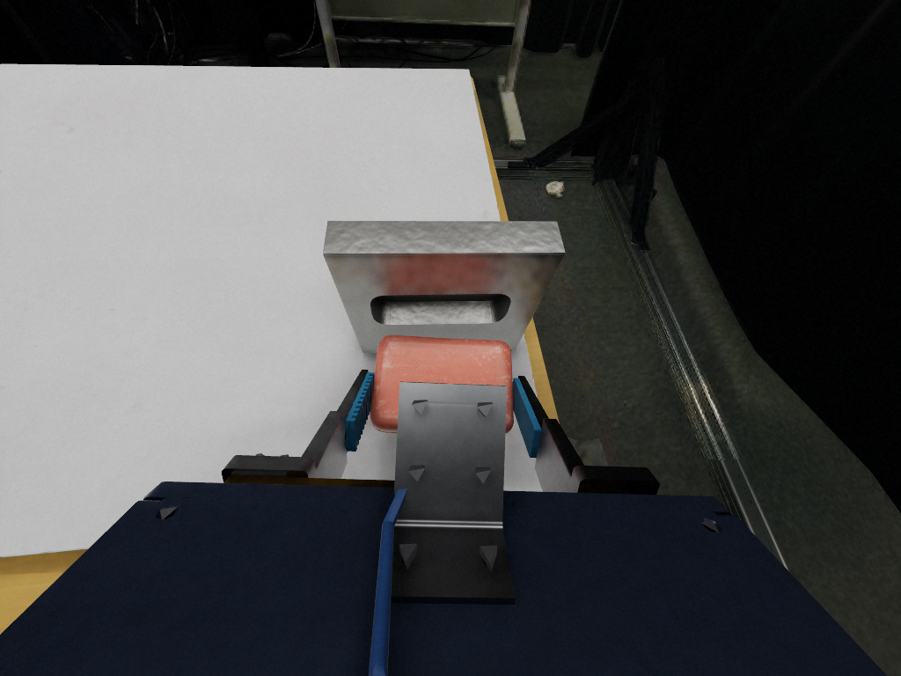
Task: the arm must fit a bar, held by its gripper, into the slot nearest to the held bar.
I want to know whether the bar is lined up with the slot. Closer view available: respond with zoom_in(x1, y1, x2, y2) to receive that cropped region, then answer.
zoom_in(250, 220, 550, 520)
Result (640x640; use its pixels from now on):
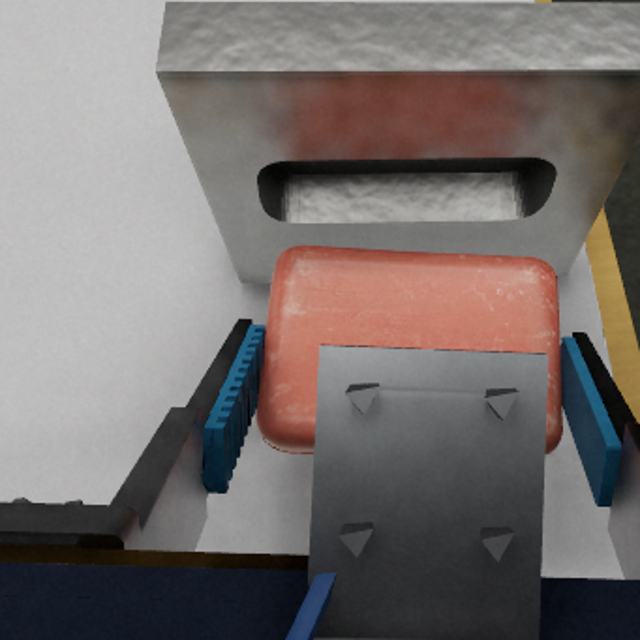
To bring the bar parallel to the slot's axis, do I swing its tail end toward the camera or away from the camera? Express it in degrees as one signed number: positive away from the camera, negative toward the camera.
-5
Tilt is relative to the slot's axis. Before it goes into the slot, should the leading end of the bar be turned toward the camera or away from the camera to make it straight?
away
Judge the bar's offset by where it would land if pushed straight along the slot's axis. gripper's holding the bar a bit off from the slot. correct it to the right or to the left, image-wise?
to the left
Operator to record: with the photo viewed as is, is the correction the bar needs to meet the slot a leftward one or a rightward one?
Leftward
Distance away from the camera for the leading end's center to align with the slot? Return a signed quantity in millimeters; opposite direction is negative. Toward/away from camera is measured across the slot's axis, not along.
-12.3
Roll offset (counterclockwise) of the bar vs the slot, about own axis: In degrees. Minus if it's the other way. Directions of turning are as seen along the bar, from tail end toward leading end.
0
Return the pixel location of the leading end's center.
[415, 259]
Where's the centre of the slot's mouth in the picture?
[407, 192]
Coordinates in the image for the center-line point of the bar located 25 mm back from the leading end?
[411, 344]
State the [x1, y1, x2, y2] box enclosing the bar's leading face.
[288, 240, 544, 275]
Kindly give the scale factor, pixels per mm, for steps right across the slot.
3.6
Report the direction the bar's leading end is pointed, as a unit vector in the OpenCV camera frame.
[0.03, -0.92, 0.38]
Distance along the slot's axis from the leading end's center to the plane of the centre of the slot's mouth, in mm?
14.9 mm
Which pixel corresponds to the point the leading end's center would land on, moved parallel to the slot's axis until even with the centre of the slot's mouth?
[413, 214]
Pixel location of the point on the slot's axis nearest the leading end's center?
[409, 239]
